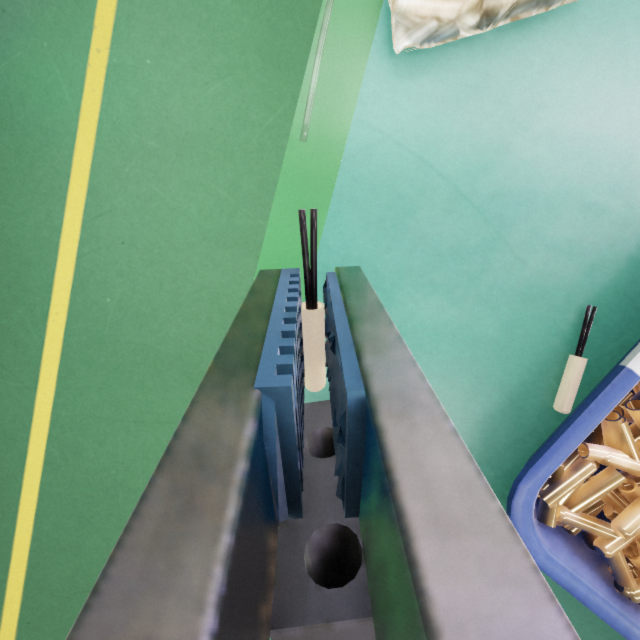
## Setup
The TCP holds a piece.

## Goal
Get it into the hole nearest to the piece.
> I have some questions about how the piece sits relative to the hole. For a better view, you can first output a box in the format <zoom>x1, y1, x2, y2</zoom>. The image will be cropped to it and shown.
<zoom>230, 280, 460, 510</zoom>
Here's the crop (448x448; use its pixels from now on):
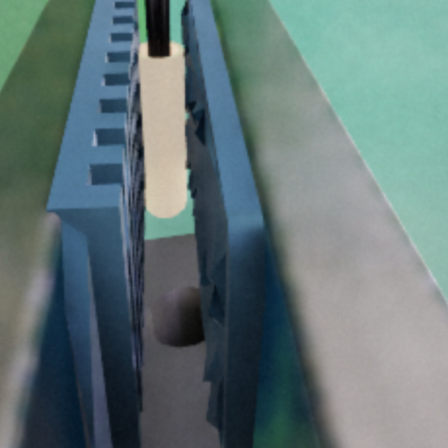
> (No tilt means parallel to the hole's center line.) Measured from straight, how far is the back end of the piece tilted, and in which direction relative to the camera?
5°, toward the camera
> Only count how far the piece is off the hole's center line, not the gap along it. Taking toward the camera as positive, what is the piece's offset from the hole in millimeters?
1.0 mm
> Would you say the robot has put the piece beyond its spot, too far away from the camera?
No
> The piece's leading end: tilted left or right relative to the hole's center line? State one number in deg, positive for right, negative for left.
-6
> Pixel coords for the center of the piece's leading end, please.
(165, 209)
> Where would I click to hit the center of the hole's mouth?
(184, 315)
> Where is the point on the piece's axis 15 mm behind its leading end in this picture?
(161, 110)
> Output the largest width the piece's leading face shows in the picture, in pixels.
43
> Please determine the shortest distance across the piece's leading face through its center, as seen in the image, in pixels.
27
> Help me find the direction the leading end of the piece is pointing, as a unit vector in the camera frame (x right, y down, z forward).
[0.03, 0.90, 0.44]
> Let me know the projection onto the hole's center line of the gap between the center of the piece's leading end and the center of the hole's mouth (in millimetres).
19.2
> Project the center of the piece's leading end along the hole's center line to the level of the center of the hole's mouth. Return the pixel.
(184, 320)
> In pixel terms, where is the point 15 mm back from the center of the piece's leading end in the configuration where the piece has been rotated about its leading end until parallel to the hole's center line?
(148, 107)
